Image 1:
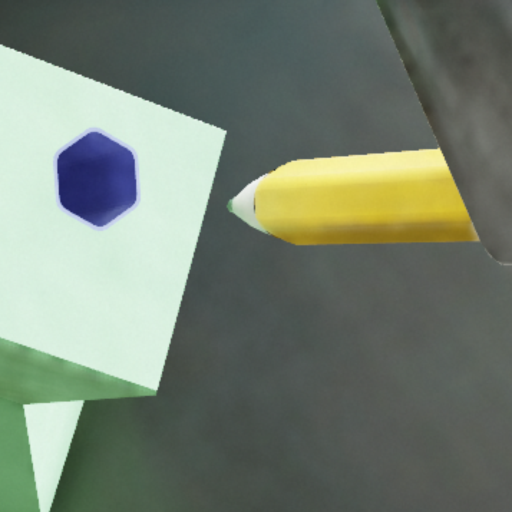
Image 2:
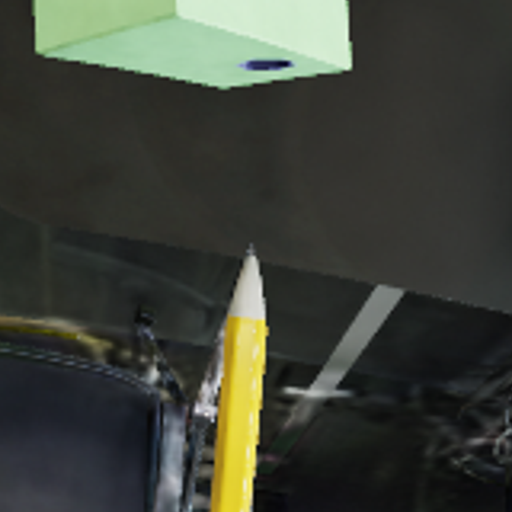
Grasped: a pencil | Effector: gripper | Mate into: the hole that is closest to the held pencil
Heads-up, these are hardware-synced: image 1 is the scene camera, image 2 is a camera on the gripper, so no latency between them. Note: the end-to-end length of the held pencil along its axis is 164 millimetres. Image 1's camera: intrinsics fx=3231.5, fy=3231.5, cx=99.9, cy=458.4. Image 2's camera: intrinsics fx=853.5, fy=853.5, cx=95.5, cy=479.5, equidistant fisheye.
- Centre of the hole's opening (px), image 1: (97, 179)
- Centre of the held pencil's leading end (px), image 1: (229, 206)
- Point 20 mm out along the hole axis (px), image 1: (181, 160)
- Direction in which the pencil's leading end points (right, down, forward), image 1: [-0.35, -0.06, 0.94]
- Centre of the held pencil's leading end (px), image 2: (252, 242)
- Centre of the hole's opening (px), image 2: (266, 64)
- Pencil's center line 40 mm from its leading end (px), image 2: (234, 457)
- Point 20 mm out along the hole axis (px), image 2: (272, 175)
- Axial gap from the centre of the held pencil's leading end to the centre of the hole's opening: 31.7 mm
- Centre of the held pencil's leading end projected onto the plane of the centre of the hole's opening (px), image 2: (244, 69)
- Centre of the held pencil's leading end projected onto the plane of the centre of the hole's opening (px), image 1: (91, 232)
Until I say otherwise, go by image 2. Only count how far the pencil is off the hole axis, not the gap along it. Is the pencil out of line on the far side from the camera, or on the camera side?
On the far side from the camera, 3.8 mm.
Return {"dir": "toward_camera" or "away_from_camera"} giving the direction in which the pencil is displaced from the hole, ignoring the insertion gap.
{"dir": "away_from_camera"}
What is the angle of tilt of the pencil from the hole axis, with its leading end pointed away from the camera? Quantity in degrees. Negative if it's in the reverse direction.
-0.5
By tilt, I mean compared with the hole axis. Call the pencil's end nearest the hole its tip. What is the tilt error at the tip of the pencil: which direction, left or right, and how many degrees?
Right, 5.7°
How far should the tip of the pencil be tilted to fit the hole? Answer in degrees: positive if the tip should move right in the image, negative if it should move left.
-5.7°
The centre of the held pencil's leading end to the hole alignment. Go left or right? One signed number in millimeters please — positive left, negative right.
-4.0
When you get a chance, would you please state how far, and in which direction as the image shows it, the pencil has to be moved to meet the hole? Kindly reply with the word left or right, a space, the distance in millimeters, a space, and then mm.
right 4.0 mm
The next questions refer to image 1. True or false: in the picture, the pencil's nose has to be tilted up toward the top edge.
False
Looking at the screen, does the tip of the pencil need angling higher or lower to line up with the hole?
Lower
